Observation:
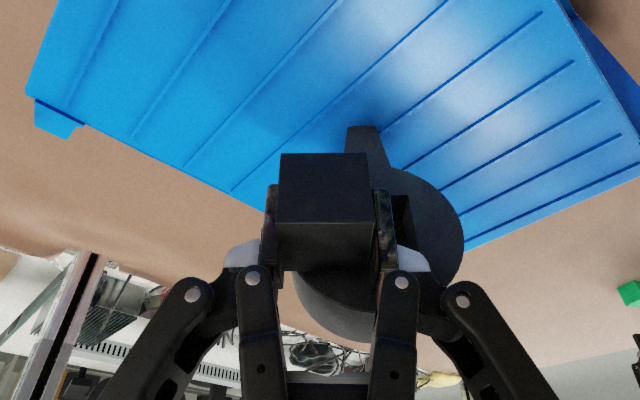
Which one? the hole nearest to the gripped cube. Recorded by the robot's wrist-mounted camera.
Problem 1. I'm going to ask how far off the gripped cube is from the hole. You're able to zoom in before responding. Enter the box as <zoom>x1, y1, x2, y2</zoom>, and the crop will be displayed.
<zoom>130, 40, 470, 380</zoom>
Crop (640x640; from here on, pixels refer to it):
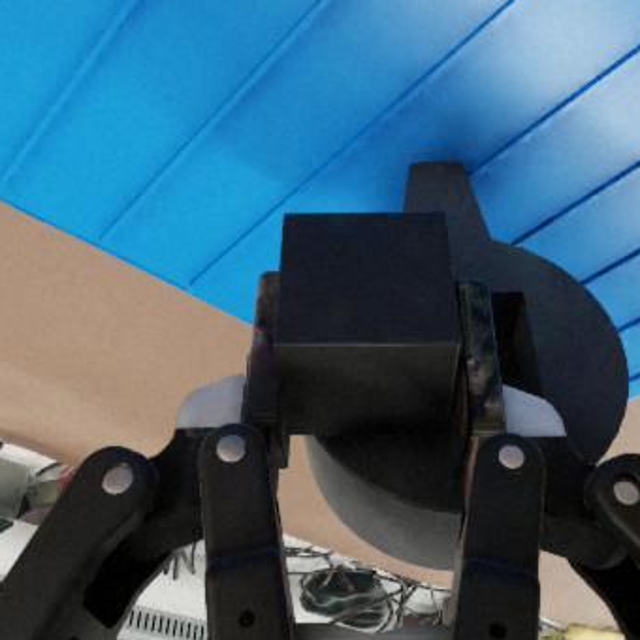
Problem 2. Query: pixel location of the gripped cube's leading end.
(365, 369)
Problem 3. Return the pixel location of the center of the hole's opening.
(457, 353)
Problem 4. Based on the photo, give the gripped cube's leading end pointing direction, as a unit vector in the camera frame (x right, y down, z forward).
[0.01, 0.63, 0.78]
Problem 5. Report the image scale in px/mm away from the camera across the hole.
3.4
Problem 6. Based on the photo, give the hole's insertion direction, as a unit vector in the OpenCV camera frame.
[0.04, 0.62, 0.78]
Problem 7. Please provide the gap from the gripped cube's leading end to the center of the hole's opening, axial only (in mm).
2.0 mm
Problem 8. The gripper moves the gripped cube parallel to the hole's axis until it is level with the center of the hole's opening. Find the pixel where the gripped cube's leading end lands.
(366, 374)
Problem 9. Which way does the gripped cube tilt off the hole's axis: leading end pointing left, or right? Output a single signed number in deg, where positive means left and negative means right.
2
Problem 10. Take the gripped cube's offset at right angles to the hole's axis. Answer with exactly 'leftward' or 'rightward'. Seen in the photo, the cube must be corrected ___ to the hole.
rightward
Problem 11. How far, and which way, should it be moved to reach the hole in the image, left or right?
21.9 mm right
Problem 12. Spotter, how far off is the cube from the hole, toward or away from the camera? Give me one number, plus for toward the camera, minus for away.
+7.2 mm
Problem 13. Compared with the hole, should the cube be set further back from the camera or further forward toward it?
Further back
